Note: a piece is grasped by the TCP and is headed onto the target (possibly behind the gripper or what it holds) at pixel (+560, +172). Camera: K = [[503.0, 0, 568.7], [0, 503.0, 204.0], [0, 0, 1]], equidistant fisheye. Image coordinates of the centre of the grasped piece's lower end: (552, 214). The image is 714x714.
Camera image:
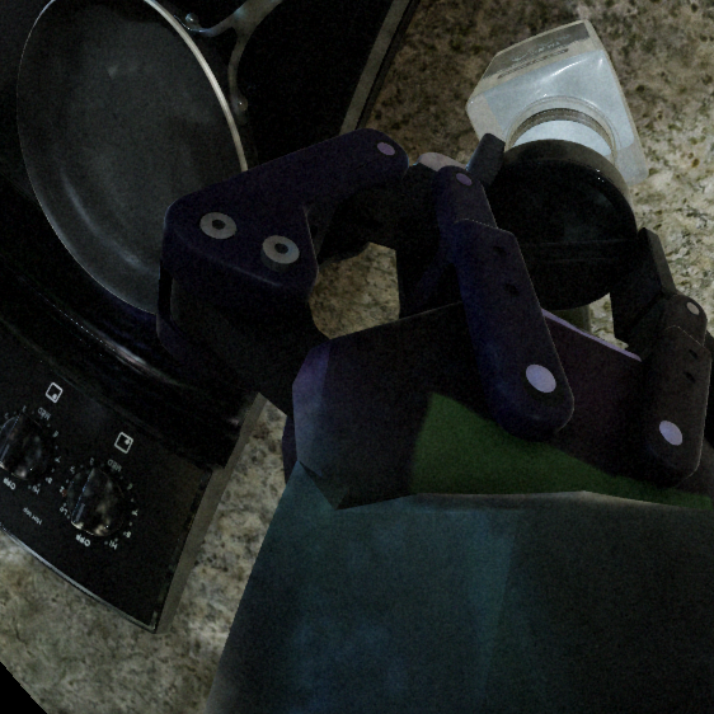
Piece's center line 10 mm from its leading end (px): (550, 228)
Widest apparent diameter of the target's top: 116 px
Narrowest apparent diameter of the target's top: 105 px
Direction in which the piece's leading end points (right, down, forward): [0.02, -0.46, 0.89]
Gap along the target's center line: 42.4 mm
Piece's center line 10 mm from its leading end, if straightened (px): (552, 229)
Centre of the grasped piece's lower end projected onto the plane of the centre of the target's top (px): (553, 164)
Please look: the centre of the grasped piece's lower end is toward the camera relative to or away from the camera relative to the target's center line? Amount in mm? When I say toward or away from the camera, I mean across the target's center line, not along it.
3.4 mm toward
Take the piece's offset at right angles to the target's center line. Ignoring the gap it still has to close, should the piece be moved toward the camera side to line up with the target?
No
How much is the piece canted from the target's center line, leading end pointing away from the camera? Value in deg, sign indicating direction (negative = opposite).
0
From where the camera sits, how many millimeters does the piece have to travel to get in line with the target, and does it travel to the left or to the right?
3.2 mm, to the right
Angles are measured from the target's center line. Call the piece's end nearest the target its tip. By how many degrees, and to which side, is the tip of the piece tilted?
3° to the right
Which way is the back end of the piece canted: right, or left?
It's canted left.
